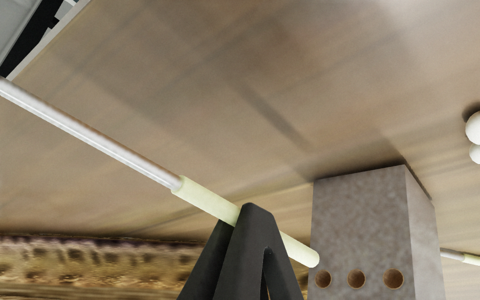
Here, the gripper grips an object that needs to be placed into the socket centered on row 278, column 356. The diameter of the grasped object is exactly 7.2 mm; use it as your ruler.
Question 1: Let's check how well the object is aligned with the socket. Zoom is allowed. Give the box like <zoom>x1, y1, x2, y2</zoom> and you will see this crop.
<zoom>280, 190, 390, 300</zoom>
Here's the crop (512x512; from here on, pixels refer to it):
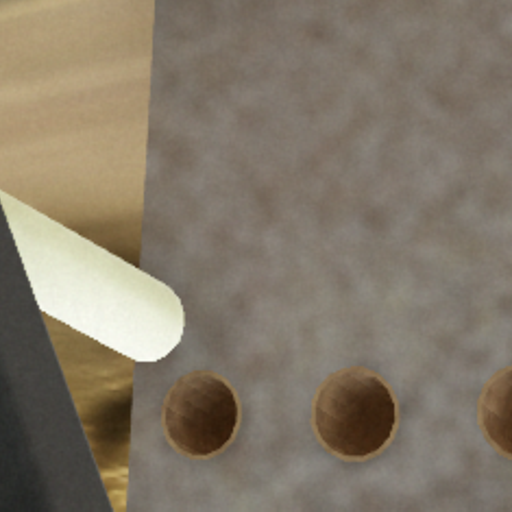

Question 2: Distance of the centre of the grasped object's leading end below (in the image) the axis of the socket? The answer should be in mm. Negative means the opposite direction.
-4

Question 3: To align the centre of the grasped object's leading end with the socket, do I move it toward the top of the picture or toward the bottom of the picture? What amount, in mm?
Down, 4 mm

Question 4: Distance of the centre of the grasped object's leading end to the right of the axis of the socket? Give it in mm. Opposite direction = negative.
-9

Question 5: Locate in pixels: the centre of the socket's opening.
[354, 413]

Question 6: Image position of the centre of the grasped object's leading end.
[159, 327]

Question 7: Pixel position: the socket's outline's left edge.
[315, 421]

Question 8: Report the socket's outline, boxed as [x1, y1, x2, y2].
[315, 371, 394, 456]

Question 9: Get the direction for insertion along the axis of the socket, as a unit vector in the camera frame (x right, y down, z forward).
[0.60, 0.49, 0.63]

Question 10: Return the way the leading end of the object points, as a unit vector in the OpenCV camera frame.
[0.63, 0.47, 0.62]

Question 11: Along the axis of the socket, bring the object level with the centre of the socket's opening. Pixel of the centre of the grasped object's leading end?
[259, 390]

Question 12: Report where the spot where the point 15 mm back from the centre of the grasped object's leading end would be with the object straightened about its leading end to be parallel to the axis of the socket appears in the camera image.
[77, 276]

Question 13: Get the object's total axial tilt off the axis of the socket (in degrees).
2 deg
